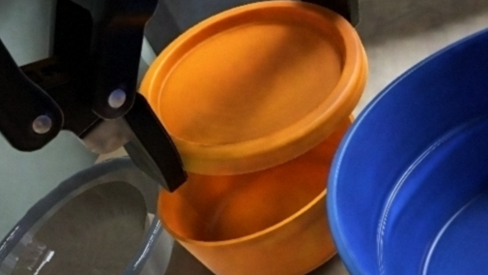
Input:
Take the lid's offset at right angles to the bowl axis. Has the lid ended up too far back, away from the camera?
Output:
Yes
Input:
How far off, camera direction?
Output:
7.7 mm too far from the camera.
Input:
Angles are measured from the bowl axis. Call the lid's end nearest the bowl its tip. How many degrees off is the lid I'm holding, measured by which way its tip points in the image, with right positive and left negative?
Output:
-5.6°
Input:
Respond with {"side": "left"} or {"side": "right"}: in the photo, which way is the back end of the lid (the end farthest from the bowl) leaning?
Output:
{"side": "right"}
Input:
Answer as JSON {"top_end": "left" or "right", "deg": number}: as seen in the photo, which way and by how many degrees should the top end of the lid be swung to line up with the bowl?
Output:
{"top_end": "left", "deg": 5.6}
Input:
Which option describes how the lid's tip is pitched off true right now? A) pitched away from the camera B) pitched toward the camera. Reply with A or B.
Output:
A
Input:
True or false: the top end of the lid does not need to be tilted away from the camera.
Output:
False
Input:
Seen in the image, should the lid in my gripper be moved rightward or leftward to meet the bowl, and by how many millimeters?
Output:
Leftward, 11.4 mm
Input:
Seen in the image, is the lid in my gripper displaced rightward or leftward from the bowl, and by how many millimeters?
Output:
Rightward, 11.4 mm
